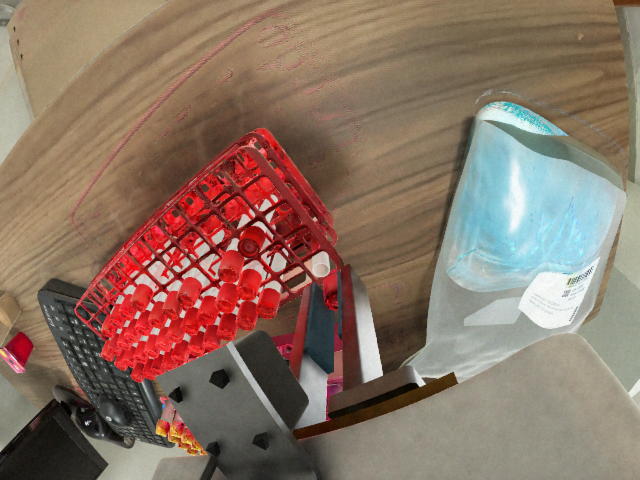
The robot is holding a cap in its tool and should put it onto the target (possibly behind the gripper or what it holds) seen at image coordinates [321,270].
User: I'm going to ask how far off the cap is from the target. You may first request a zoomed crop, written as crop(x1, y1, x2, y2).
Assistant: crop(280, 230, 380, 330)
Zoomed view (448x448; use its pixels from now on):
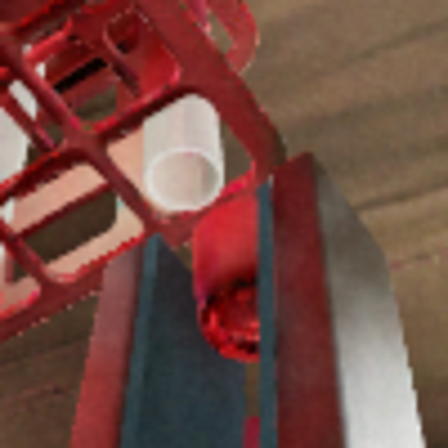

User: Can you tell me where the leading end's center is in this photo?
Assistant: (246,240)

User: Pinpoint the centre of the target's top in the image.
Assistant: (184,179)

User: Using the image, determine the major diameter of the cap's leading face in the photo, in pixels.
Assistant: 109

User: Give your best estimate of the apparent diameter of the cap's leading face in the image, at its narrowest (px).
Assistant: 84

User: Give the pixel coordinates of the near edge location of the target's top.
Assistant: (180,146)

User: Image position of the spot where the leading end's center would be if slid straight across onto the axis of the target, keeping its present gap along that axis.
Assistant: (188,236)

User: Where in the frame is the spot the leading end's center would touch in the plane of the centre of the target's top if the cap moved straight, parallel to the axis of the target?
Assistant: (238,184)

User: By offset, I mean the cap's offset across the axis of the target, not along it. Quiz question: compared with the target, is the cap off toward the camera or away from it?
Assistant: Away from it

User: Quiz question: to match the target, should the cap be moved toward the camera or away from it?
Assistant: Toward it

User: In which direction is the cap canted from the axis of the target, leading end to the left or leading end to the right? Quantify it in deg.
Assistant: 1° right
